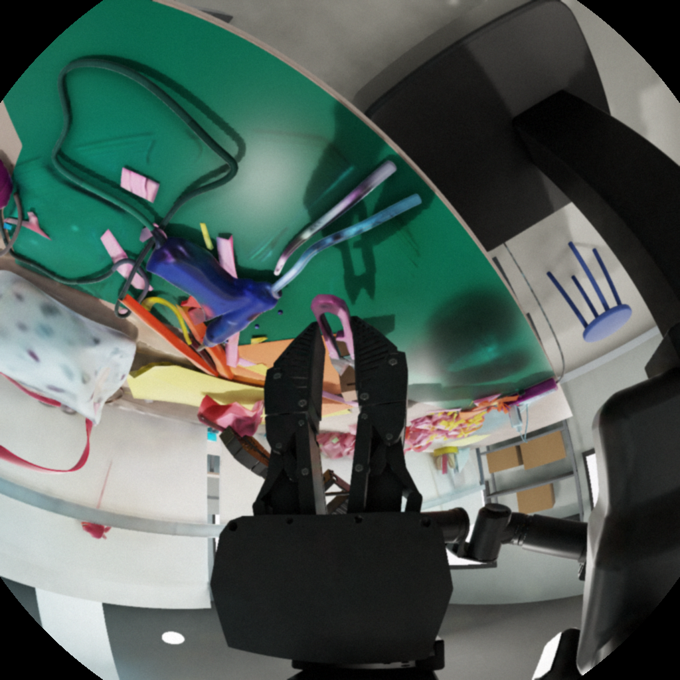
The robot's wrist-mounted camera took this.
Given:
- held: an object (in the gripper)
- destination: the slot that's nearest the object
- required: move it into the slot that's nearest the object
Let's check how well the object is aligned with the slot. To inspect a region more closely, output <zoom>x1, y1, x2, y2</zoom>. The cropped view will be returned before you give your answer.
<zoom>310, 320, 410, 420</zoom>
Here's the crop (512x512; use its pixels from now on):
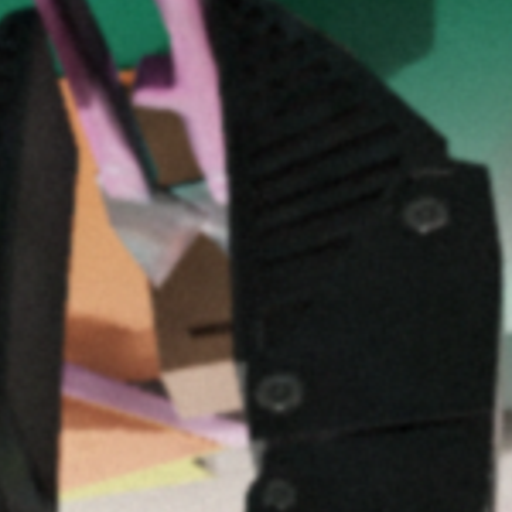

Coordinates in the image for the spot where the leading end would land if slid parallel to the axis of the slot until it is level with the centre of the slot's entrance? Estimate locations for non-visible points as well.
x=224, y=334

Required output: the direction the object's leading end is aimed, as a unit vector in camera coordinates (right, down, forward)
[0.17, 0.50, 0.85]

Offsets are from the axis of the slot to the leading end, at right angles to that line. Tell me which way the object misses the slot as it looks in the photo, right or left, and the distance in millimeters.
Left, 6.8 millimeters

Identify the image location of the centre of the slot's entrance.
x=255, y=324

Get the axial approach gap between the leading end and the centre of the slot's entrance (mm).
25.9

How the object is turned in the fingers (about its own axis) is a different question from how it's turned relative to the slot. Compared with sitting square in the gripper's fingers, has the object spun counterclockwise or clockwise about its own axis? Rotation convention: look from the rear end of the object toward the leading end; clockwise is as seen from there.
Clockwise

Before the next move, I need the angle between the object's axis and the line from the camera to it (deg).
24.2

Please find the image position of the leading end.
x=208, y=286

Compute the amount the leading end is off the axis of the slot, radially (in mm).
6.8
